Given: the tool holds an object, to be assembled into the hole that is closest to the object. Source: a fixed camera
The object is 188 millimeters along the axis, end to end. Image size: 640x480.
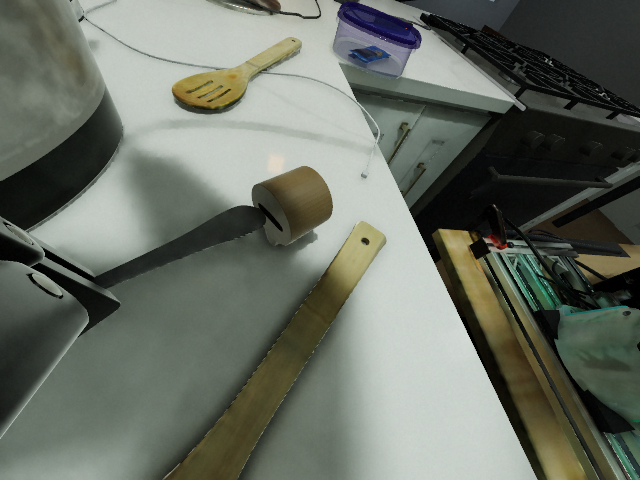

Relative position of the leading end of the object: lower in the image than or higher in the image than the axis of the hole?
Higher

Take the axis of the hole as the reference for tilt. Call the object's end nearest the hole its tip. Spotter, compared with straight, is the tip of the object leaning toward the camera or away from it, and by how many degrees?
Away from the camera, 19°

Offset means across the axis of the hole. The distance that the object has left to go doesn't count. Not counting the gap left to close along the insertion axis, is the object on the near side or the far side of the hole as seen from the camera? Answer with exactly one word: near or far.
near

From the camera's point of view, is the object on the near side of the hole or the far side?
The near side.
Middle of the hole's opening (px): x=270, y=216
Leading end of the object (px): x=260, y=210
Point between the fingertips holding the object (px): x=72, y=309
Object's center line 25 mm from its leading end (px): x=228, y=226
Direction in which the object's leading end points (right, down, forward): [0.50, -0.44, 0.75]
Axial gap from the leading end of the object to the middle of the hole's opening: 5.1 mm
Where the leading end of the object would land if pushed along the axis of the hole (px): x=267, y=207
